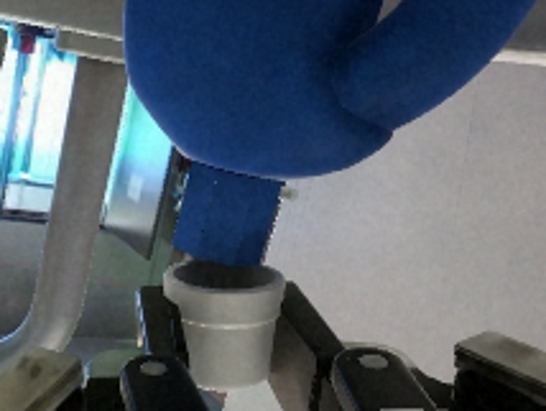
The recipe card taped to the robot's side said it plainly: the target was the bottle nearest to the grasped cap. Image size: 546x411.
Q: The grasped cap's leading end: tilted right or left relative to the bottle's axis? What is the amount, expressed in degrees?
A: 11° left
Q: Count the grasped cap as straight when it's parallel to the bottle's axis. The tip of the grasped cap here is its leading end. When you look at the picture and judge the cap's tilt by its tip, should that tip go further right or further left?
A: The tip should go further right.
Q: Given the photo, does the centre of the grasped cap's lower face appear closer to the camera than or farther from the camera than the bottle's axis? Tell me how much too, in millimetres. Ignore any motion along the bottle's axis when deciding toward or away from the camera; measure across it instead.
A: Can't tell exactly from this view: somewhere between 11.0 mm closer and 0.0 mm. A closer look or another angle would help.
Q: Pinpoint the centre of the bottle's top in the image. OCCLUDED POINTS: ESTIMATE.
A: (215, 251)
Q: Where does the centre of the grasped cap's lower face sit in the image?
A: (223, 274)
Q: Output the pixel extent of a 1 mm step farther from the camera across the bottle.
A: 1.0
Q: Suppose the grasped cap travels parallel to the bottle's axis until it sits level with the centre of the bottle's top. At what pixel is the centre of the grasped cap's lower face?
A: (228, 257)
